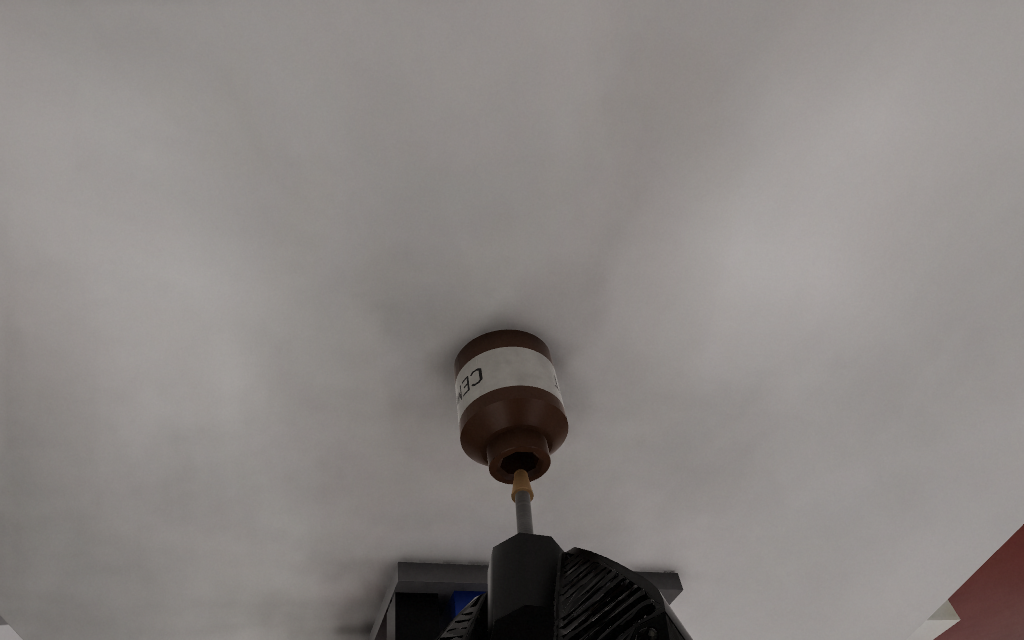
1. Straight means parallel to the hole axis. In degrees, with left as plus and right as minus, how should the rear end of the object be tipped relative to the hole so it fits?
-3.1°
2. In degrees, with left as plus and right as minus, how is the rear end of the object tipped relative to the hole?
+3.1°
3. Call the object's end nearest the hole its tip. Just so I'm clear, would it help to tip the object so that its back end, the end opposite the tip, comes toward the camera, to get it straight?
No
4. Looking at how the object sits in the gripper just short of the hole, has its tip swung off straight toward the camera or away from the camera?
Its tip has swung 18.2° away from the camera.
